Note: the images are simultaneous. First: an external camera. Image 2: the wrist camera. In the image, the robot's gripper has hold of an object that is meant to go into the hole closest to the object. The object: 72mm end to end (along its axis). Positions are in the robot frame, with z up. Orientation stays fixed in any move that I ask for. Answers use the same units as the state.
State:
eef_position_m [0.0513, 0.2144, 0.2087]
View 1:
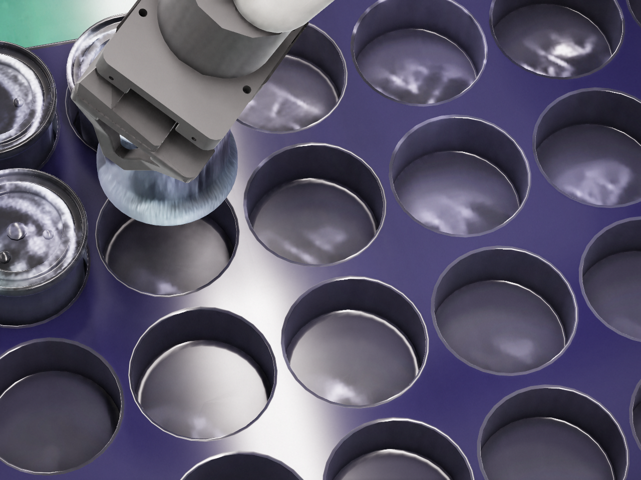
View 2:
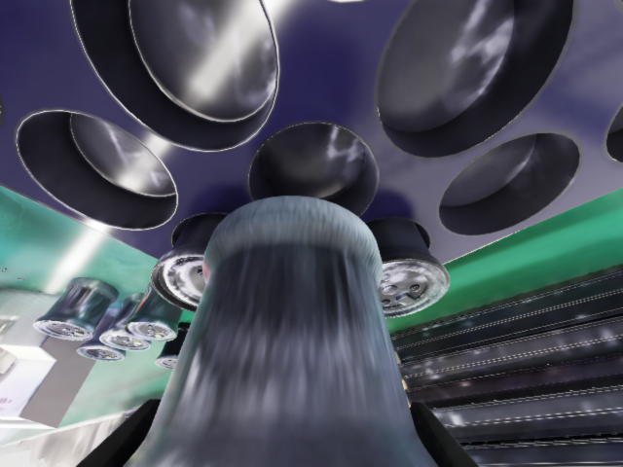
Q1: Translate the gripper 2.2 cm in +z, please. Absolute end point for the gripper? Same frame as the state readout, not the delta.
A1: [0.0513, 0.2144, 0.2307]
